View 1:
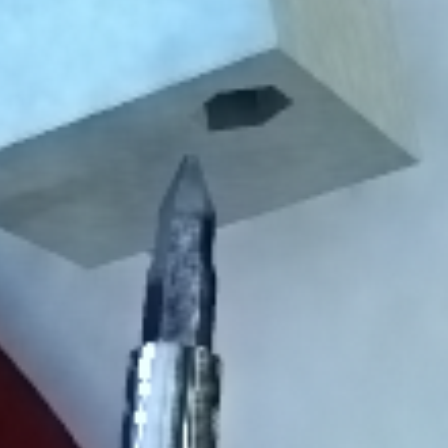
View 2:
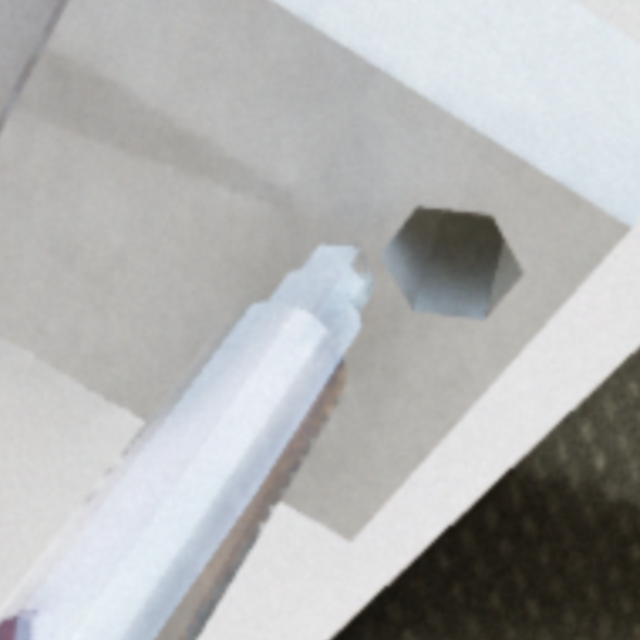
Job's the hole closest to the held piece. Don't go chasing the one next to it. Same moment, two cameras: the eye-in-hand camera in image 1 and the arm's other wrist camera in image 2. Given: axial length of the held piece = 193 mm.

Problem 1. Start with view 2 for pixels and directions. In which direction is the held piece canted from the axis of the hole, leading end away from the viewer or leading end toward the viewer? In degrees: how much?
12° away
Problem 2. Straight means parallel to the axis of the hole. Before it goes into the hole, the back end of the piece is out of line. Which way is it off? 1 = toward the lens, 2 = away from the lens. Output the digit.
1
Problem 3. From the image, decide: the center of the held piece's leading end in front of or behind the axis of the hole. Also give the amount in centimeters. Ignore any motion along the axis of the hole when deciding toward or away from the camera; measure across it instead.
0.1 cm in front
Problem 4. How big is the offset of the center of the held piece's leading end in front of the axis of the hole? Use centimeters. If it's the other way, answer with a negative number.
0.1
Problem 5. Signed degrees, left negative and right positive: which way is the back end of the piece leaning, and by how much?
-6°
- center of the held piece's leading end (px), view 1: [191, 157]
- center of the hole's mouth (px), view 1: [240, 109]
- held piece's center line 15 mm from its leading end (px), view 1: [180, 296]
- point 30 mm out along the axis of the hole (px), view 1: [291, 402]
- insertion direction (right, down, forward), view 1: [-0.11, -0.94, 0.33]
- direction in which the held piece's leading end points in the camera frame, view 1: [0.11, -0.92, 0.38]
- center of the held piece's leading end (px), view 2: [356, 251]
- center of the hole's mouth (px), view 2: [451, 264]
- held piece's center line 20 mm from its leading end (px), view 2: [283, 359]
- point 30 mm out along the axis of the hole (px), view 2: [376, 531]
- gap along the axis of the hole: 0.2 cm
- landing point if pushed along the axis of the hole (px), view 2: [363, 233]
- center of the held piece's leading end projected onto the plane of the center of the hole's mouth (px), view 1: [187, 135]
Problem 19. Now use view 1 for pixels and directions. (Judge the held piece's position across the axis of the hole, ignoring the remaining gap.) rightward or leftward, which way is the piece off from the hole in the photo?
leftward
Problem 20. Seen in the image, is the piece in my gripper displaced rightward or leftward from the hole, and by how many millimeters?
Leftward, 5 mm
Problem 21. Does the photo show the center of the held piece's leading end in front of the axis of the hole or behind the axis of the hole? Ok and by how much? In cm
0.4 cm behind
